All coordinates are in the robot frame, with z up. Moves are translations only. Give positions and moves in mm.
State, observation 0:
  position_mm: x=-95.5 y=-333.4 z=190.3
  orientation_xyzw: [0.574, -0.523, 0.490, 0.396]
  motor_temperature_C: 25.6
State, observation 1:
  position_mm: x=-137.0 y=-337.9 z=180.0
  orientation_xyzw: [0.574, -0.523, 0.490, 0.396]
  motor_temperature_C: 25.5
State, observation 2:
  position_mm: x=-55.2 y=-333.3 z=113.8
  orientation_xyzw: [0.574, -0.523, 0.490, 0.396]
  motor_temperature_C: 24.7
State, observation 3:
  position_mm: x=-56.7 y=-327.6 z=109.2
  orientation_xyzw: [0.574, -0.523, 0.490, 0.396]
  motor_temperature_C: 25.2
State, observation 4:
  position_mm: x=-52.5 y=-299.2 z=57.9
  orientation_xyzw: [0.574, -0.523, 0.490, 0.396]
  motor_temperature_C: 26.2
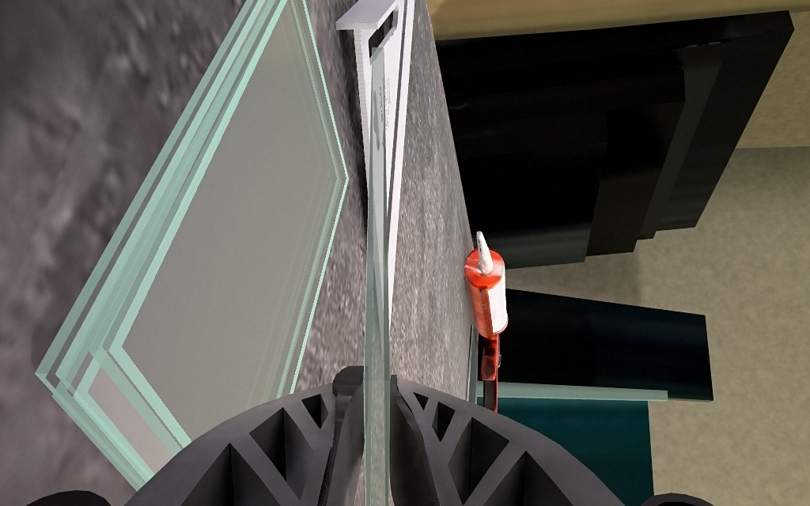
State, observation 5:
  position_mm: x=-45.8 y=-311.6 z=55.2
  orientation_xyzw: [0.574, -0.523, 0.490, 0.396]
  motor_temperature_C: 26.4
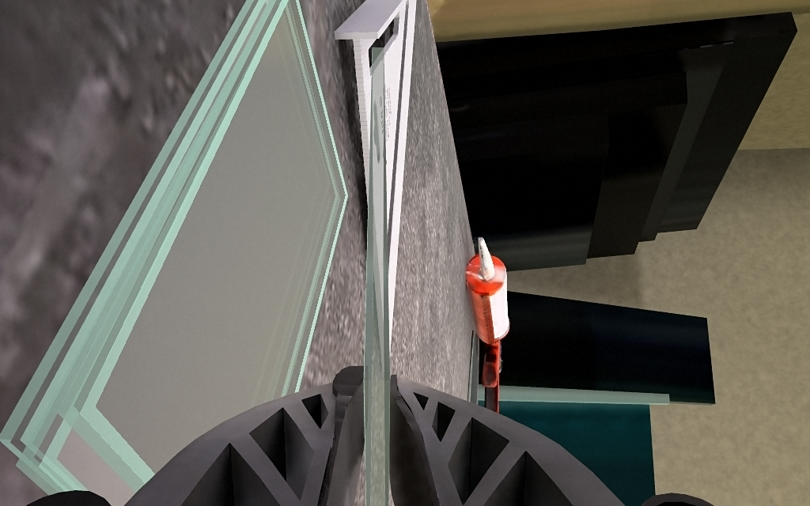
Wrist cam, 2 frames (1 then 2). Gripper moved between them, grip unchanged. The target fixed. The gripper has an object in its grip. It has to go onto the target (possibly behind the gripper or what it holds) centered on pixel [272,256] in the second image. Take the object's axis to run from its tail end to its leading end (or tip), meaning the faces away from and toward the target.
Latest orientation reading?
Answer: [0.574, -0.523, 0.490, 0.396]
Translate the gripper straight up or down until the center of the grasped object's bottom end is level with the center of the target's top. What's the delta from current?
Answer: x=0.0 y=0.0 z=-26.5
